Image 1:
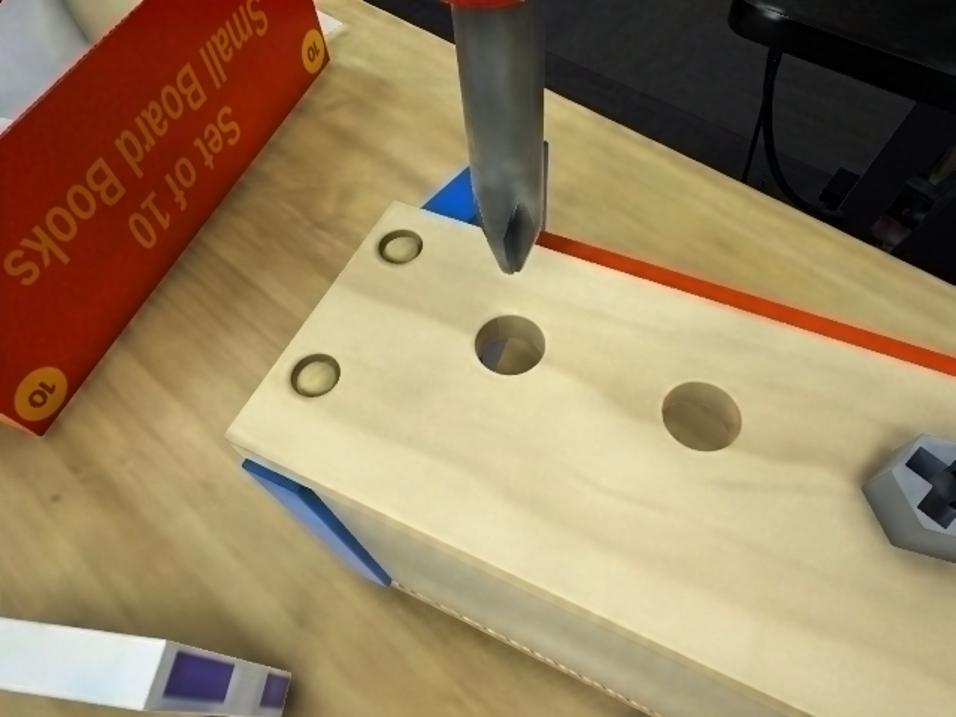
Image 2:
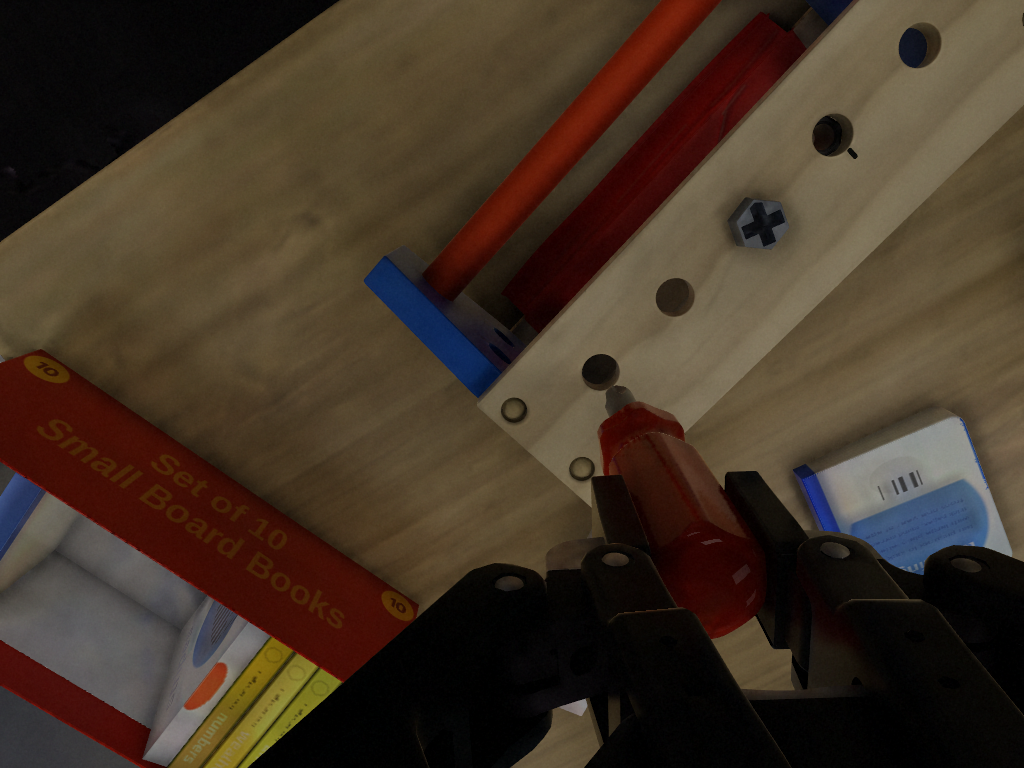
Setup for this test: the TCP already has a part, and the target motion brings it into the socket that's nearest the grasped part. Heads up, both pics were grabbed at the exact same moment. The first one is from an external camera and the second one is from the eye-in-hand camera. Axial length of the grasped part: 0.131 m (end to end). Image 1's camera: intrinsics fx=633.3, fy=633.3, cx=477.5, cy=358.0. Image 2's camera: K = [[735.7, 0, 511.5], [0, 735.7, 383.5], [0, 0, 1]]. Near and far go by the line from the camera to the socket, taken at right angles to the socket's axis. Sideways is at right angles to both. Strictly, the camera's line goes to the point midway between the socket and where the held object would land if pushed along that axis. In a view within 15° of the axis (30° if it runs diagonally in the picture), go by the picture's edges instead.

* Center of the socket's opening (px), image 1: (510, 343)
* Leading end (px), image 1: (511, 265)
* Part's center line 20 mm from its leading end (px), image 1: (507, 179)
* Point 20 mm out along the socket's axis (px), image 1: (507, 286)
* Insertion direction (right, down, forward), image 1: [0.07, 0.51, 0.86]
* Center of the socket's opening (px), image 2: (600, 372)
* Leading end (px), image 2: (613, 390)
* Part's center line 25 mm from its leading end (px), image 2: (624, 412)
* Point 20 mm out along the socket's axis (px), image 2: (606, 385)
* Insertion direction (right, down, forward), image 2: [0.00, -0.26, 0.96]
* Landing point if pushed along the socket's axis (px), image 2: (604, 371)
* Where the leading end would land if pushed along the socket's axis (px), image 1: (514, 349)

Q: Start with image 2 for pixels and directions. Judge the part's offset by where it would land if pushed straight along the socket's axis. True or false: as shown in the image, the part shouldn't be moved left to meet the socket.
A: False

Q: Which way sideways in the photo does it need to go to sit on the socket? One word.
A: left

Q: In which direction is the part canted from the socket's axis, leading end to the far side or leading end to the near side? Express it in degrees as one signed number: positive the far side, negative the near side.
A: -1

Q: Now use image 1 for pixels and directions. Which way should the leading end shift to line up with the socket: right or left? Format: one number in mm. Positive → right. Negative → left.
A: -0.9
